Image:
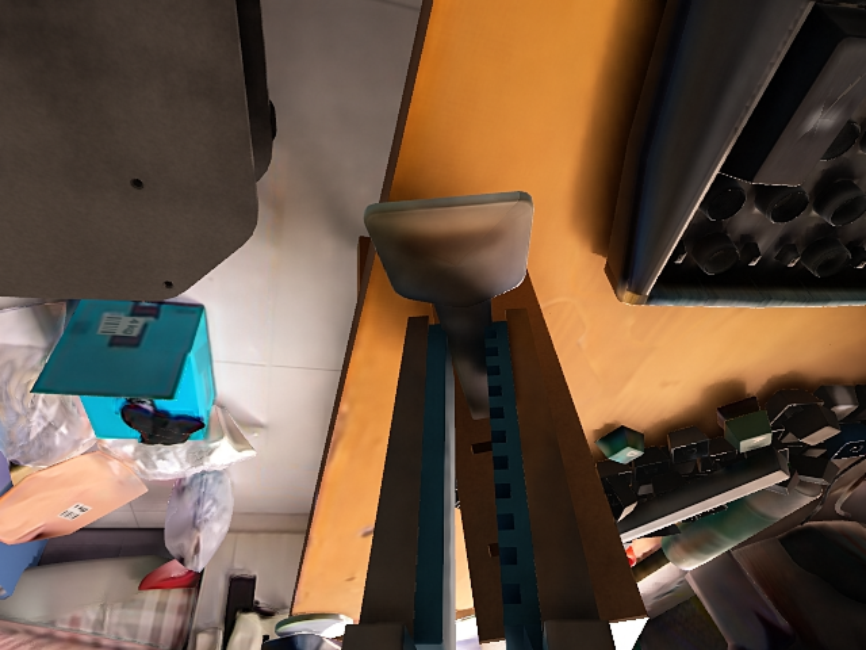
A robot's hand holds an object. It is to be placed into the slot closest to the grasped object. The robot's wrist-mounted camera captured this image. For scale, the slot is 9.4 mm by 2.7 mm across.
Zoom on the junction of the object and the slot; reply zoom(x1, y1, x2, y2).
zoom(430, 290, 650, 510)
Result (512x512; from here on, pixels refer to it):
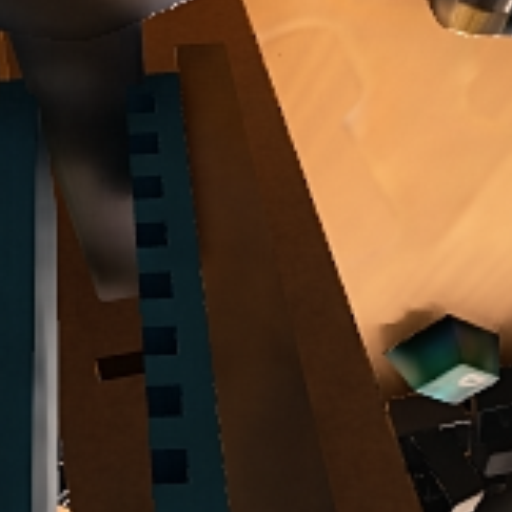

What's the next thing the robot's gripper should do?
Tilt the object's rear end 4° farther from the camera, pivoting on its leading end. Twist it 7° counterclockwise, as seen from its rear end. Shift the object 3 mm farther from the camera. Then slide it straight in.

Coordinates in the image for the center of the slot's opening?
(139, 362)

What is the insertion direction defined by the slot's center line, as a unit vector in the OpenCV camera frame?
[0.17, 0.66, 0.73]

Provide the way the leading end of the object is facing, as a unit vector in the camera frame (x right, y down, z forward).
[0.16, 0.61, 0.78]

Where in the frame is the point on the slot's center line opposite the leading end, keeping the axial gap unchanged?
(121, 269)

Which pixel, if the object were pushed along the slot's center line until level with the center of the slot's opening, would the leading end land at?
(143, 384)
